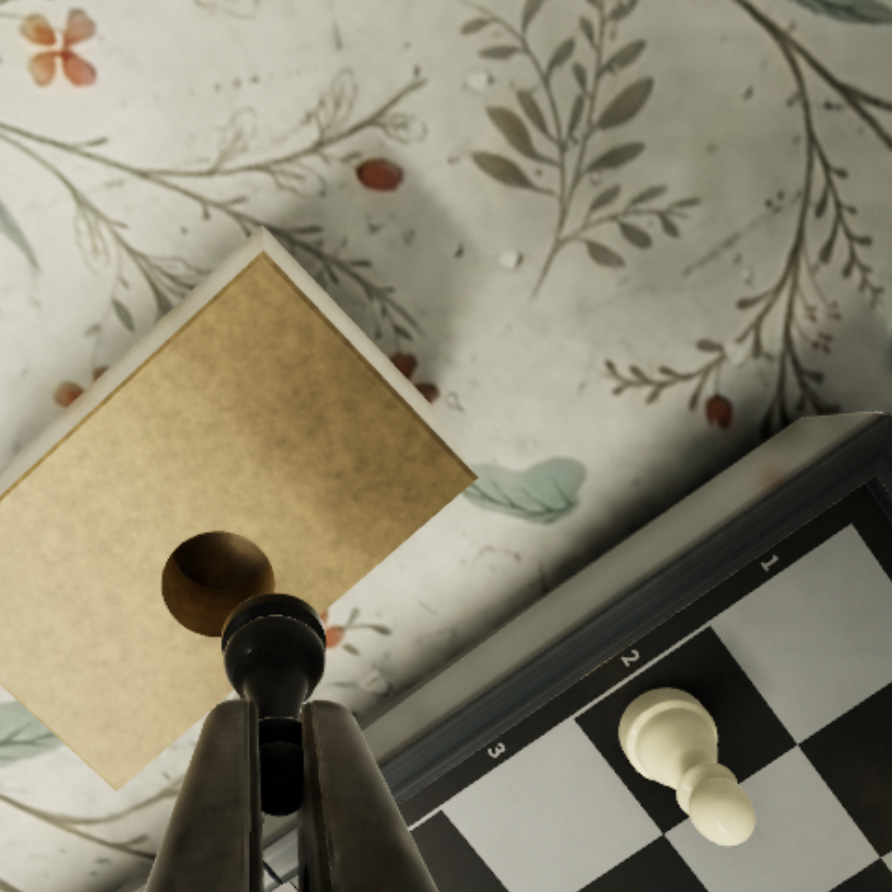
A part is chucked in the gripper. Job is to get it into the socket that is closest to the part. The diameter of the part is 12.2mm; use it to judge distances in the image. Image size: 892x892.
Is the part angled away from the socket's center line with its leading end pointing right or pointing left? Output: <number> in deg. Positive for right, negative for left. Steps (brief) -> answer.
Leading end at (273, 633)
20 mm back along its center line: (278, 772)
If it were straight, that would be at (277, 742)
The difference has a component of 2.9 px right
At about 10.25 px/mm, that's 2.9 / 10.25 = 0.3 mm
Its back end leans asin(0.3 / 20) = 1° that way, so its leading end points left
Final answer: -1
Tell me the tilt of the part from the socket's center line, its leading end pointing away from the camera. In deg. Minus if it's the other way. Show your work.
If it were straight, the part would be seen about 30° from end-on
It's seen about 40° from end-on
Its back end leans 40 - 30 = 10° away from the camera, so its leading end points toward the camera
Final answer: -10
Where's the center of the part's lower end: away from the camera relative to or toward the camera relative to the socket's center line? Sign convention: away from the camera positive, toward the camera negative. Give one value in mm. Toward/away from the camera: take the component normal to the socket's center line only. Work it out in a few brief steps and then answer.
Leading end at (273, 633), socket at (218, 584)
Gap along the axis ≈ 22.4 mm
Pushed straight in, it lands at (270, 550)
Its miss has a component of 35.5 px toward the camera
Scale that way ≈ 6.56 px/mm
Offset = 35.5 / 6.56 = 5.4 mm
Final answer: -5.4
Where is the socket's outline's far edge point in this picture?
(216, 637)
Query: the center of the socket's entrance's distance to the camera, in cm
13.9 cm
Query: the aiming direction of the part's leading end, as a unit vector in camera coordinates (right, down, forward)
[-0.02, -0.33, 0.94]
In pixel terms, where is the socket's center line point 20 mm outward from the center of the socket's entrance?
(211, 663)
